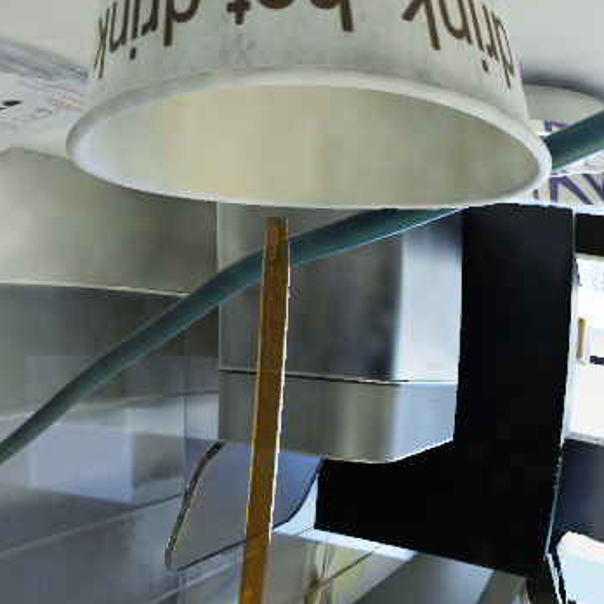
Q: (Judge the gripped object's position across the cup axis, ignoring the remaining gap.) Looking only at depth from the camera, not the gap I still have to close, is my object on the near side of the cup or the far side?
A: It's on the far side.

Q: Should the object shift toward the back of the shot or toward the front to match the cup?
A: Toward the front

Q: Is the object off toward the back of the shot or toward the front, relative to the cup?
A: Toward the back

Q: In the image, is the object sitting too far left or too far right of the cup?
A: Left

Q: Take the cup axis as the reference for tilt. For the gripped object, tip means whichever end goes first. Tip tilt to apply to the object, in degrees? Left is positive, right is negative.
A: +2°

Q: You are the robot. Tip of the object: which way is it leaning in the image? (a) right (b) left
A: a
